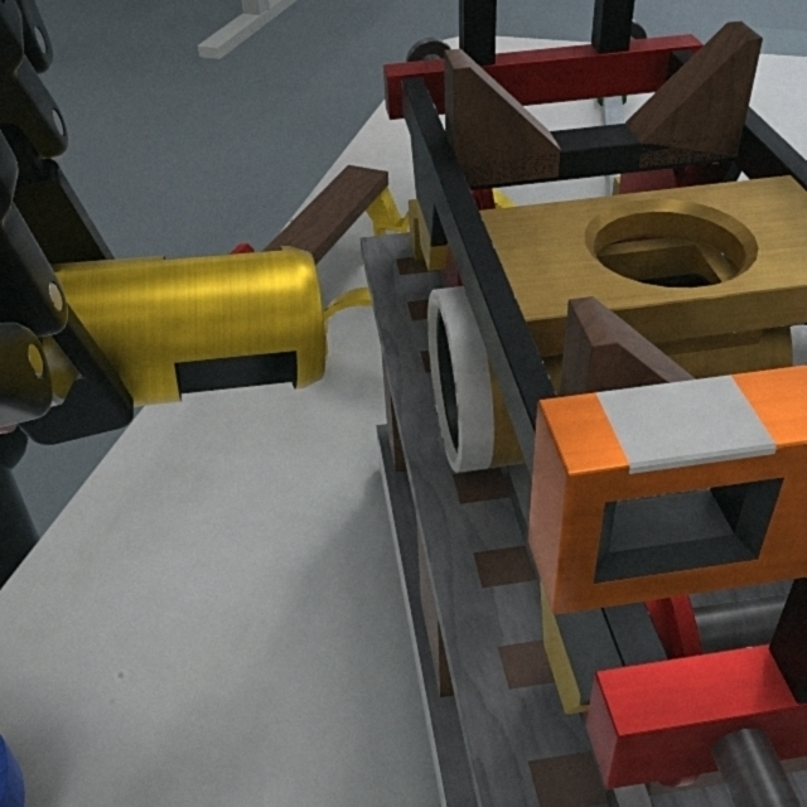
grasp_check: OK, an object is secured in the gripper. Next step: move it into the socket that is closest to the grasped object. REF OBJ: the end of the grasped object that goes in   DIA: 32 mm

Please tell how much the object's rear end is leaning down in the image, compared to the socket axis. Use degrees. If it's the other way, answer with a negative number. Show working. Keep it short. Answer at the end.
Leading end at (315, 315)
30 mm back along its center line: (180, 328)
If it were straight, that would be at (182, 333)
The difference has a component of 4.8 px up in the image
At about 4.54 px/mm, that's 4.8 / 4.54 = 1.1 mm
Its rear end leans asin(1.1 / 30) = 2° that way, so its leading end points down in the image
Answer: -2

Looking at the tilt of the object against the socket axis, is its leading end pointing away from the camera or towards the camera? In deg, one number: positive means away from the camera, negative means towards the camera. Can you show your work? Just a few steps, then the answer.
If it were straight, the object would be seen about 91° from end-on
It's seen about 84° from end-on
Its rear end leans 91 - 84 = 7° towards the camera, so its leading end points away from the camera
Answer: 7
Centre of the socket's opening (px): (444, 380)
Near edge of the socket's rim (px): (454, 382)
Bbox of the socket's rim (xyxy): [430, 302, 459, 457]
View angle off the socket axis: 83°
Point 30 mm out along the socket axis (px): (310, 399)
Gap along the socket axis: 26.3 mm
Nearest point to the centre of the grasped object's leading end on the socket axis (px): (327, 397)
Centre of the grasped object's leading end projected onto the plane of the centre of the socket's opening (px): (430, 300)
